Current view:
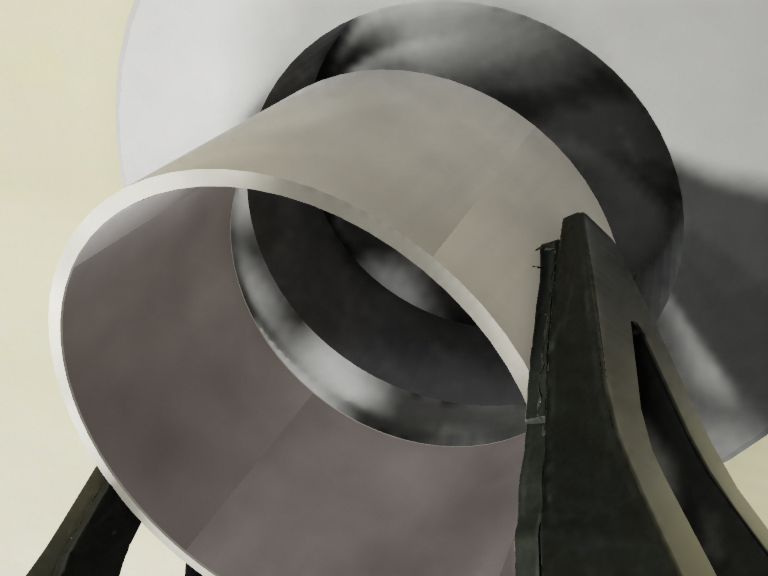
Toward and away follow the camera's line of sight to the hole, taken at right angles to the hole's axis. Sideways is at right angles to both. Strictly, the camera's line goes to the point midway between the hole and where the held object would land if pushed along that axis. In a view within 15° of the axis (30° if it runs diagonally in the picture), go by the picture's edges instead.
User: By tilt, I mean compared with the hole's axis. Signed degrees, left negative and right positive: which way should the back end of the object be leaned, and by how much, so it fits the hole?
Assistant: +5°
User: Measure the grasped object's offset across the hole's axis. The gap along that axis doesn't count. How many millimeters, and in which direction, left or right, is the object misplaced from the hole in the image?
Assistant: 2.0 mm, left
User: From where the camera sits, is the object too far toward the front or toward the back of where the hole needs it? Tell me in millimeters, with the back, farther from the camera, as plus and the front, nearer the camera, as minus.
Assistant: +12.7 mm
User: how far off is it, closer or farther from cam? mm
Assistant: farther, 12.7 mm
